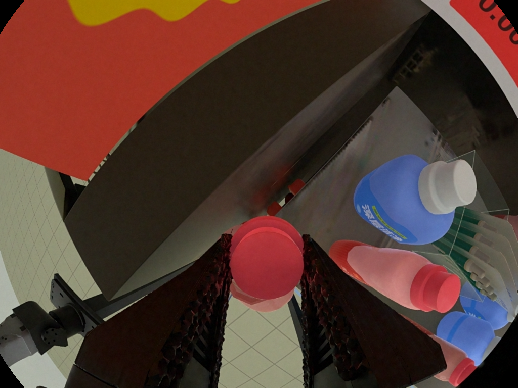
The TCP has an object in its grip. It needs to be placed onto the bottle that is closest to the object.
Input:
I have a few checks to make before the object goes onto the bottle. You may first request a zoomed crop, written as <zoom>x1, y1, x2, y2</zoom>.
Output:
<zoom>170, 140, 340, 310</zoom>
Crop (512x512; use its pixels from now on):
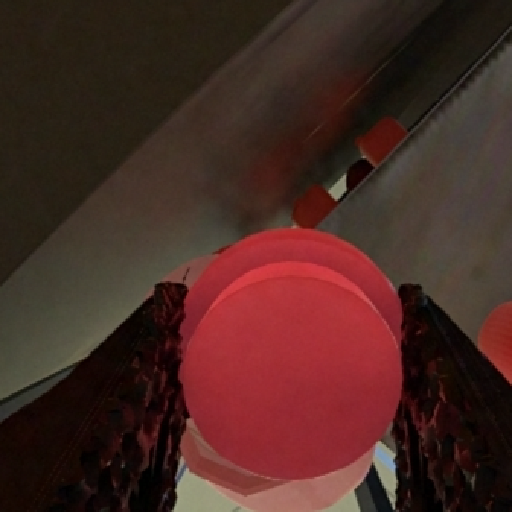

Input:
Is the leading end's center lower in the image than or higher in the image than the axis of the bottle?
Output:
Higher

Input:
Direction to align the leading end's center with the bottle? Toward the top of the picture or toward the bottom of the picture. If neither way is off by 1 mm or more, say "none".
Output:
Down

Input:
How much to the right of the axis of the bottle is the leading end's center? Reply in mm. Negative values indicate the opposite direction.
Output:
8.2

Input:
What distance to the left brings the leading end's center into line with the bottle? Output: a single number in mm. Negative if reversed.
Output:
8.2

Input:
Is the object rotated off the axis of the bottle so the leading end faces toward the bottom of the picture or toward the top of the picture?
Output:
Up

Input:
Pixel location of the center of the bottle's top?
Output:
(247, 423)

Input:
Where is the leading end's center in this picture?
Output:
(291, 336)

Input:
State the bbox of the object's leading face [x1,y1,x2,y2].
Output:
[183, 228, 400, 437]

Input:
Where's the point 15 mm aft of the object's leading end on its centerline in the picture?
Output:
(292, 360)

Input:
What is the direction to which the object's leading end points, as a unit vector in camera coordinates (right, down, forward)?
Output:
[0.03, 0.05, 1.00]

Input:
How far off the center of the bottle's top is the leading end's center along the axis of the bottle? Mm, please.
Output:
13.2 mm

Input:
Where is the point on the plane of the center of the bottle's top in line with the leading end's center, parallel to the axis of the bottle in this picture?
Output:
(291, 327)

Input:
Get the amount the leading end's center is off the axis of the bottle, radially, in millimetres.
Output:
20.5
